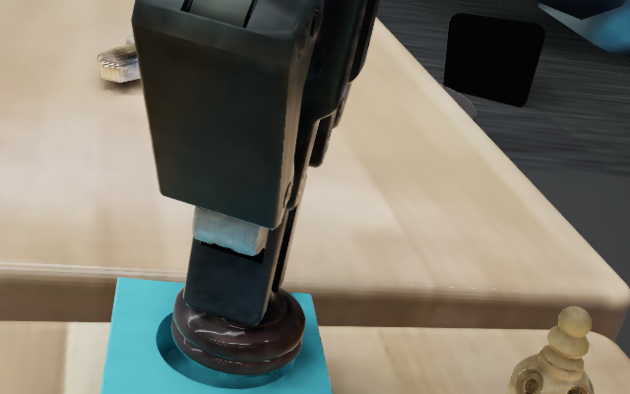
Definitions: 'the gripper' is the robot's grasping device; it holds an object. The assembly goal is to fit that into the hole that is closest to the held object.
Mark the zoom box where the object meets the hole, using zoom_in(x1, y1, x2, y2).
zoom_in(80, 144, 330, 394)
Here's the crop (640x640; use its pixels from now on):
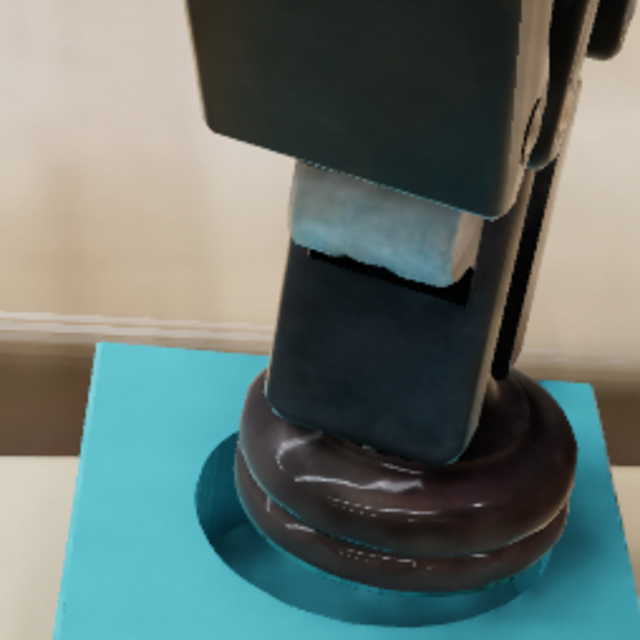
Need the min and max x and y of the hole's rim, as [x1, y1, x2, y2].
[194, 406, 552, 626]
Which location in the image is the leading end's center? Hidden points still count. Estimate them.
(400, 496)
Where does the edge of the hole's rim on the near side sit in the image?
(354, 625)
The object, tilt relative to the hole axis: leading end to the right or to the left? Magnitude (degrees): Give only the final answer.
Left, 0.1 degrees
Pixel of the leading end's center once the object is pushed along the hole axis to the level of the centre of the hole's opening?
(397, 514)
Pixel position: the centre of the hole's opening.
(375, 508)
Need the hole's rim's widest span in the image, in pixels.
361 px
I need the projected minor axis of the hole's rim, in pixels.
216 px
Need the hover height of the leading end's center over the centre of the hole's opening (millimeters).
2.4 mm
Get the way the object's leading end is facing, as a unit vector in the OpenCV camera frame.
[-0.19, 0.88, 0.43]
